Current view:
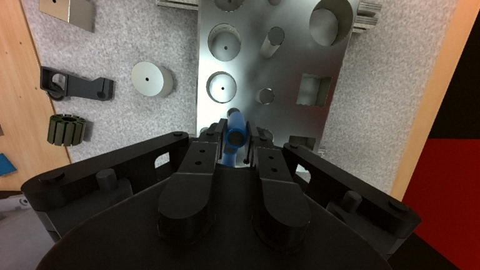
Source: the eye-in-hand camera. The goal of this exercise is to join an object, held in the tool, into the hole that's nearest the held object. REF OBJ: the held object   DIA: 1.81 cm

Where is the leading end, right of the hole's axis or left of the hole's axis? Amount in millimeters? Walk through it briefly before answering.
Leading end at (236, 118), hole at (233, 114)
Gap along the axis ≈ 18.7 mm
Pushed straight in, it lands at (237, 116)
Its miss has a component of 3.2 px right
Scale that way ≈ 0.74 px/mm
Offset = 3.2 / 0.74 = 4.3 mm
Answer: Right, 4.3 mm

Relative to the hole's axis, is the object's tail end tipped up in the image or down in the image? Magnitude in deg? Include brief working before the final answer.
Leading end at (236, 118)
50 mm back along its center line: (236, 132)
If it were straight, that would be at (235, 127)
The difference has a component of 5.5 px down in the image
At about 1.09 px/mm, that's 5.5 / 1.09 = 5.0 mm
Its tail end leans asin(5.0 / 50) = 6° that way, so its leading end points up in the image
Answer: Down, 6 deg

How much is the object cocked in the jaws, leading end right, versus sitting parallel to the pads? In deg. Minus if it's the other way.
0

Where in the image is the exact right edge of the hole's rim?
(240, 114)

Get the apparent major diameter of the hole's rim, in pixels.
14 px

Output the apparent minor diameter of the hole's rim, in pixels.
13 px

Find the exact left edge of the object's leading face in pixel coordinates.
(229, 118)

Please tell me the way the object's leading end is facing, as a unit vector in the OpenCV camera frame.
[-0.01, -0.36, 0.93]

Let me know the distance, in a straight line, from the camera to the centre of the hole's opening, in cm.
19.4 cm

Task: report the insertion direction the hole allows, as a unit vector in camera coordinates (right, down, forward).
[0.00, -0.27, 0.96]
